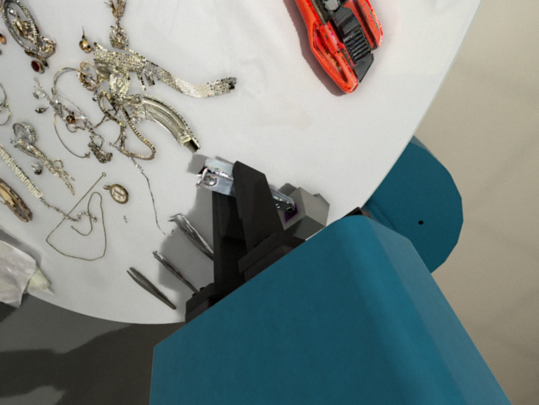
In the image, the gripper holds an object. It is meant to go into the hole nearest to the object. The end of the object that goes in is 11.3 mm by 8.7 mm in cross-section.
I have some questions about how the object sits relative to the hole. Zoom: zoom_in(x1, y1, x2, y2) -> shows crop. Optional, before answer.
zoom_in(250, 150, 350, 250)
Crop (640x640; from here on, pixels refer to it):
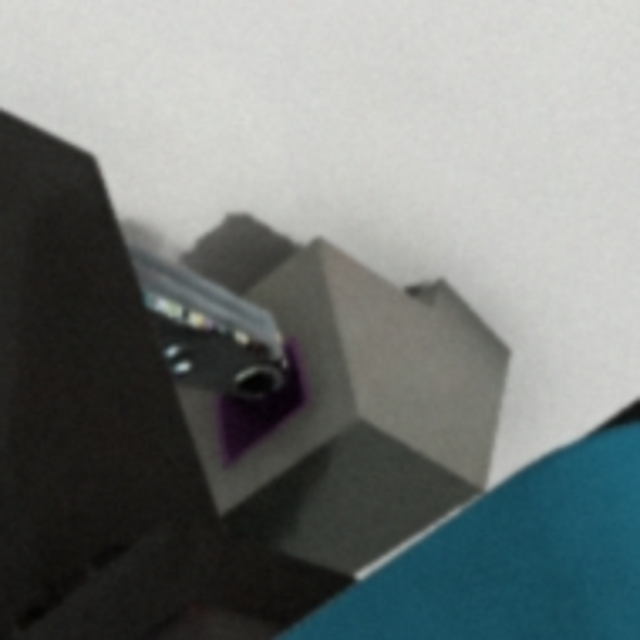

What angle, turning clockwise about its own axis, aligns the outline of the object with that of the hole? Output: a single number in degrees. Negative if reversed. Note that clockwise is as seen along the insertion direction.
-4

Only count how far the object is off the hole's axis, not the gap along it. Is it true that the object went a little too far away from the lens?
No

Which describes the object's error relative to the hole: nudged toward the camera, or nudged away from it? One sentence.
It's nudged toward the camera.

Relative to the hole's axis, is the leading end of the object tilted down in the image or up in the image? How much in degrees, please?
up, 6°

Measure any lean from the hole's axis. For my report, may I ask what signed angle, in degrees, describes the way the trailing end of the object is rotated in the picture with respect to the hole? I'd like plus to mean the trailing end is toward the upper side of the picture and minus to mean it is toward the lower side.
-6°
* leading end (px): (274, 368)
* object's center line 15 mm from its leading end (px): (180, 328)
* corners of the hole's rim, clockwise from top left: (217, 398), (292, 341), (306, 406), (228, 462)
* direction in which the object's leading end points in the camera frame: [0.78, 0.32, 0.54]
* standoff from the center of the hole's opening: 2 mm
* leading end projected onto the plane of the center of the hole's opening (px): (288, 376)
